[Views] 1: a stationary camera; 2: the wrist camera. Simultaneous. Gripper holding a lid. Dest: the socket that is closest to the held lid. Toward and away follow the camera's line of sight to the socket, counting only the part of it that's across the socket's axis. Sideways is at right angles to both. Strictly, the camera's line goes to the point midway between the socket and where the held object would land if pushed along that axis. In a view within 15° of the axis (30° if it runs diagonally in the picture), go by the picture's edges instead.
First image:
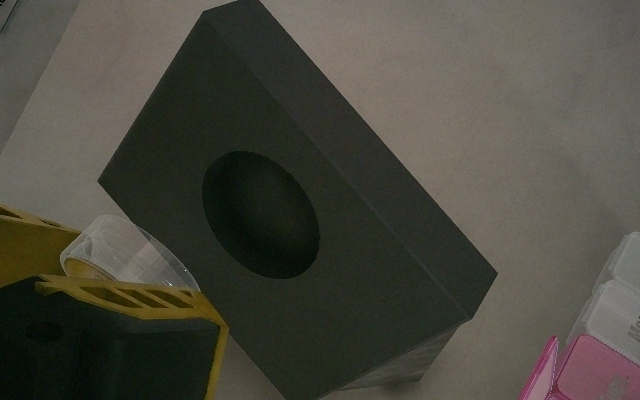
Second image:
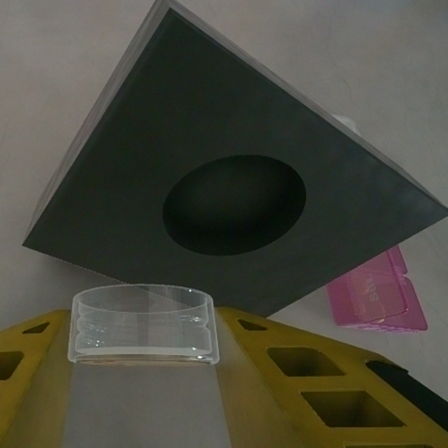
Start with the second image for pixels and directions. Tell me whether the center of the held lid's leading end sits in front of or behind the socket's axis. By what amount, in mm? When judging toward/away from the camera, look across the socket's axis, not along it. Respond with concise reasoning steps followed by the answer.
The second image: leading end at x=142, y=301, socket at x=232, y=212
The first image: leading end at x=149, y=263, socket at x=258, y=217
Let g be the gap along the axis, d the offset away from the second image's camera, and s the offset to the right in the second image
s ≈ -29.0 mm
In the second image it looks 16.9 mm out along the axis: 0.74 g + 0.66 d + 0.14 s = 16.9
In the first image it looks -8.8 mm across the axis (down is positive): 0.75 d + 0.66 s = -8.8
Solving: g = 16.0 mm, d = 13.8 mm
So: Behind, 13.8 mm
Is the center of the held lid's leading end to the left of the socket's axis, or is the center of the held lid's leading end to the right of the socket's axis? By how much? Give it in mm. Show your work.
Leading end at x=142, y=301, socket at x=232, y=212
Gap along the axis ≈ 16.0 mm
Pushed straight in, it lands at x=141, y=255
Its miss has a component of 96.4 px to the left
Scale that way ≈ 3.32 px/mm
Offset = 96.4 / 3.32 = 29.0 mm
So: Left, 29.0 mm
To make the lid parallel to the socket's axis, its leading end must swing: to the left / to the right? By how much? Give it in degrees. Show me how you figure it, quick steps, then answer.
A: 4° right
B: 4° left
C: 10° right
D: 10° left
Leading end at x=142, y=301
10 mm back along its center line: x=142, y=340
If it were straight, that would be at x=143, y=337
The difference has a component of 2.7 px to the left
At about 3.76 px/mm, that's 2.7 / 3.76 = 0.7 mm
Its tail end leans asin(0.7 / 10) = 4° that way, so its leading end points to the right
So: B
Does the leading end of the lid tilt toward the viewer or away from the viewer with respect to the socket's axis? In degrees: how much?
Toward, 18°
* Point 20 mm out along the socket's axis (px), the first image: x=212, y=252
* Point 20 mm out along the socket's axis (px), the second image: x=253, y=272
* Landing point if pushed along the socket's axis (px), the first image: x=185, y=237
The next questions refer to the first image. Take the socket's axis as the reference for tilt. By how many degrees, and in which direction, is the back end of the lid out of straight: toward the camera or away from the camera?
15°, away from the camera
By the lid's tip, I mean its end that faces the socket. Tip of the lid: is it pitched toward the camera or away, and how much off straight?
Toward, 15°
